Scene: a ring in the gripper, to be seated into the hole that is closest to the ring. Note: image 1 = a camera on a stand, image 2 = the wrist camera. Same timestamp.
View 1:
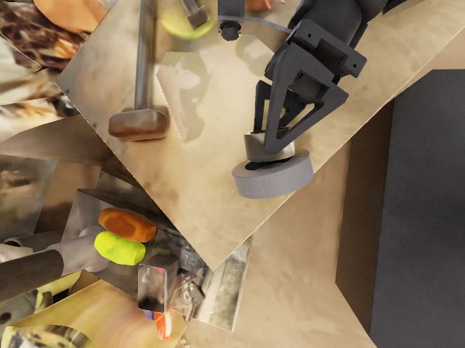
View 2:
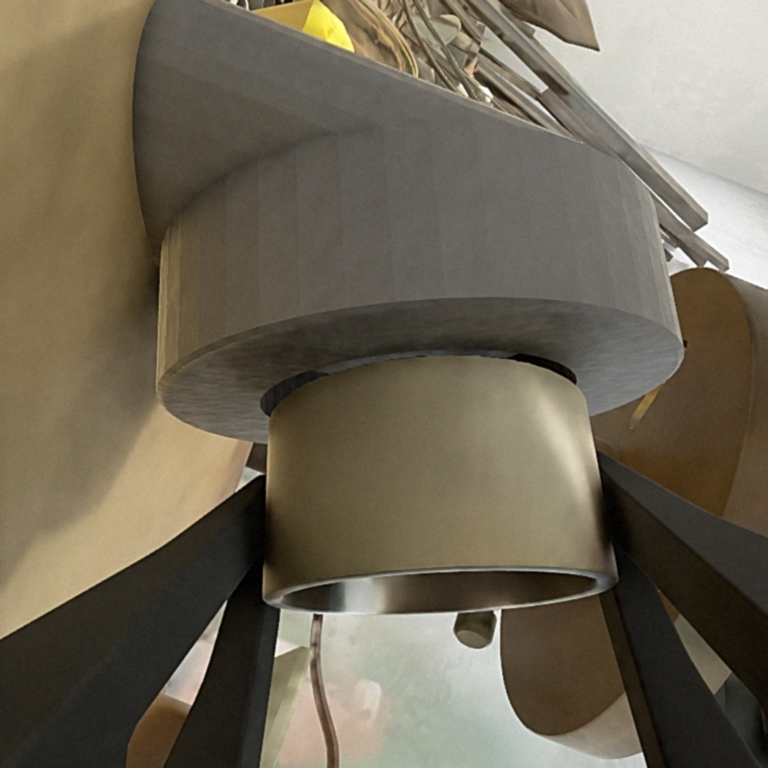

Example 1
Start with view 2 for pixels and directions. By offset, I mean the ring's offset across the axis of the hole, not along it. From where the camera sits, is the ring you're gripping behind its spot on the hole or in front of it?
In front
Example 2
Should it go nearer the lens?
No
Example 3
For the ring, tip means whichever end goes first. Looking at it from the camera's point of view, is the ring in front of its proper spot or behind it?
front
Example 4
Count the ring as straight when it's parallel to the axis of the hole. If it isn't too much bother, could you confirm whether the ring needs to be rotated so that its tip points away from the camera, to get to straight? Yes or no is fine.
No
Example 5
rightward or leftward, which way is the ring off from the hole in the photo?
rightward
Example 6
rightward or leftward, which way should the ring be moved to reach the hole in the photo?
leftward
